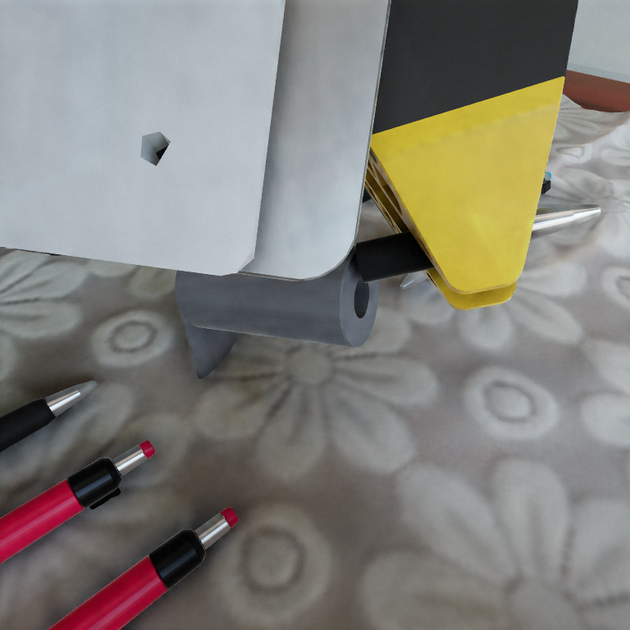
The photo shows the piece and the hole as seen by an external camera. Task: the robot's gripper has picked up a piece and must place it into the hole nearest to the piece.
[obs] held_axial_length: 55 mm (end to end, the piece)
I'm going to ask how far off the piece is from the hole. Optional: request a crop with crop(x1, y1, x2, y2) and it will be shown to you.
crop(260, 160, 470, 370)
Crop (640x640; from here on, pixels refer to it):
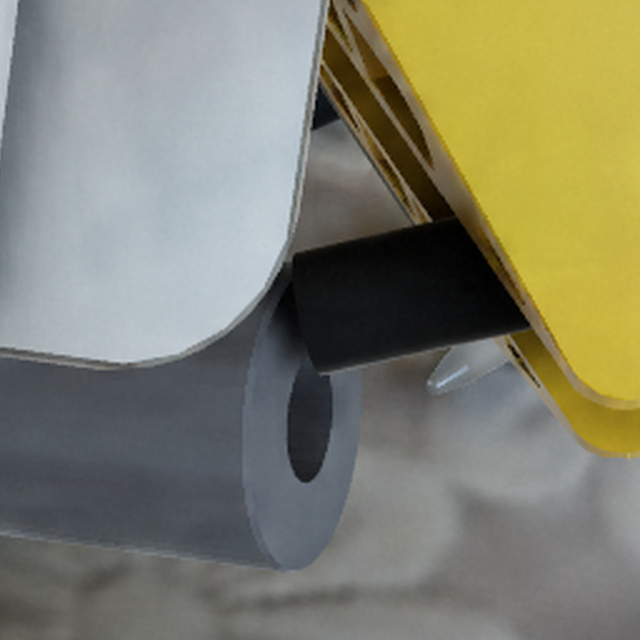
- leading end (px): (309, 314)
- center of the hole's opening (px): (311, 419)
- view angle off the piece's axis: 80°
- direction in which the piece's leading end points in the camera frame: [-0.94, 0.19, 0.29]
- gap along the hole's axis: 2 mm
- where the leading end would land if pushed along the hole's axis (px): (285, 313)
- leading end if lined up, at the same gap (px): (333, 420)
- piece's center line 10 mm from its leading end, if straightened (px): (422, 318)

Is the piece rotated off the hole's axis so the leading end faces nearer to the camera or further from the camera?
nearer

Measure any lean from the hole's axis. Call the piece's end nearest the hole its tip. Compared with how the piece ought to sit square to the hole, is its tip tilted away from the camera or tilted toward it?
Toward it

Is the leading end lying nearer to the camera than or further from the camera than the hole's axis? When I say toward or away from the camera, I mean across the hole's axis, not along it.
nearer

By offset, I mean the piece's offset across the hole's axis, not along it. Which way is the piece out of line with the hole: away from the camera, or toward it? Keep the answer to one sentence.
It is out of line toward the camera.

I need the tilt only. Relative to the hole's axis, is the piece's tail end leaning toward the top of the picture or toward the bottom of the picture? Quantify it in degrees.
up, 15°

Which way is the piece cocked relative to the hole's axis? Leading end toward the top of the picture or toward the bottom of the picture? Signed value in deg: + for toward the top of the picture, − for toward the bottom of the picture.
-15
